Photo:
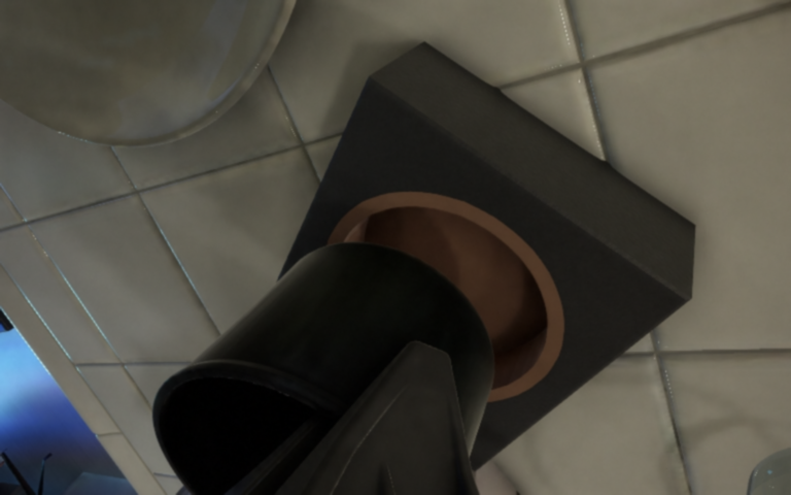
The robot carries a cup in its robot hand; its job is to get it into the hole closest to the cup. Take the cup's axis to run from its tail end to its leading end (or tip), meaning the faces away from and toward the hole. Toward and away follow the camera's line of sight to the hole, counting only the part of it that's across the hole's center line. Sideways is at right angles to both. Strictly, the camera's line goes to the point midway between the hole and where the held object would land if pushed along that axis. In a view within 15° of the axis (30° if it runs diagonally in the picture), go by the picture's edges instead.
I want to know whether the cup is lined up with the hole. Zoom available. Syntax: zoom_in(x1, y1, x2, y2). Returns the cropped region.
zoom_in(180, 15, 660, 495)
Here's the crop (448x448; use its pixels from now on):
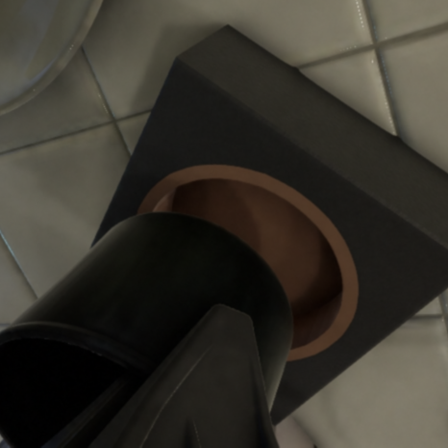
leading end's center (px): [193, 296]
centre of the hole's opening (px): [236, 272]
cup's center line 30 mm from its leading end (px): [153, 359]
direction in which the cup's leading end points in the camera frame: [0.39, -0.51, 0.76]
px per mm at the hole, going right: 2.9
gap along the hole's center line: 15.9 mm
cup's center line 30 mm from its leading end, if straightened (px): [150, 358]

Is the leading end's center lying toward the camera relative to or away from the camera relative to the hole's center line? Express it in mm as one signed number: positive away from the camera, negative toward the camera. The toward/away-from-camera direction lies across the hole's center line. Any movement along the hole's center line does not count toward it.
5.3

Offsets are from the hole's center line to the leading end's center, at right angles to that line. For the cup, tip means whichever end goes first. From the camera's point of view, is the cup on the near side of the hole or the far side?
The far side.

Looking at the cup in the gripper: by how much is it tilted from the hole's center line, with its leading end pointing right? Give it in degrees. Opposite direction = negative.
-1
